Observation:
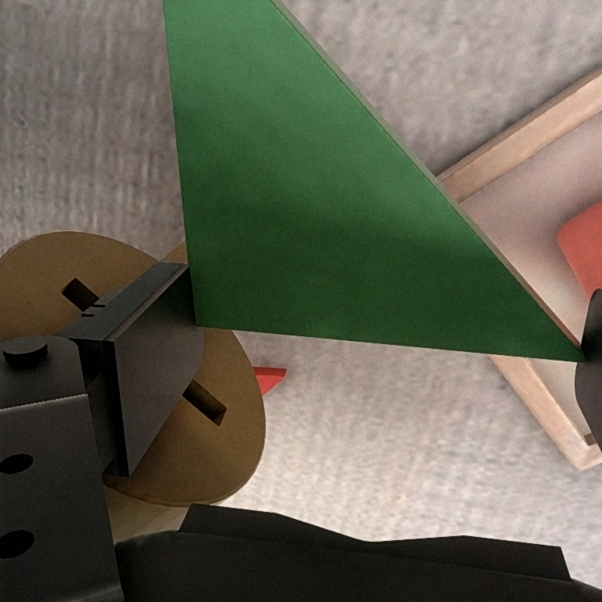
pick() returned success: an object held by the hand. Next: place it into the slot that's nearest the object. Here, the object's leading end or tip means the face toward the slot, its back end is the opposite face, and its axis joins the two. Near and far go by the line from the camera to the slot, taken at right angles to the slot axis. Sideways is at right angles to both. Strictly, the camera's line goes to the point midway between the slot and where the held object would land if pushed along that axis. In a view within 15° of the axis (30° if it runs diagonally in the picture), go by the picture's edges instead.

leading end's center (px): (198, 318)
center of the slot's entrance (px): (148, 353)
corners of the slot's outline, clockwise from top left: (59, 291), (75, 277), (227, 408), (219, 427)
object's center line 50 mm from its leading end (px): (397, 149)
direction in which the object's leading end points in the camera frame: [-0.71, 0.55, 0.45]
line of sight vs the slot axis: 53 degrees
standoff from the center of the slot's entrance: 17.2 mm
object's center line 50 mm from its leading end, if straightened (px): (391, 138)
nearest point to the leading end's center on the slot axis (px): (199, 305)
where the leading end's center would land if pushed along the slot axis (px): (146, 366)
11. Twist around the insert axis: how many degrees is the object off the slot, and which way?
2°, counterclockwise
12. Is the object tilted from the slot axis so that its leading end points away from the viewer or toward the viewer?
away
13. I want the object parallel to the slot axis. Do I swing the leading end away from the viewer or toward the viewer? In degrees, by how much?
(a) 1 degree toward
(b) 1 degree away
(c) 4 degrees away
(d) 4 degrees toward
d
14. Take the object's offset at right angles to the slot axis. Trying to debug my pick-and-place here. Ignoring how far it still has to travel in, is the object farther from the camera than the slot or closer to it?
Closer
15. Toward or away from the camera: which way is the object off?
Toward the camera
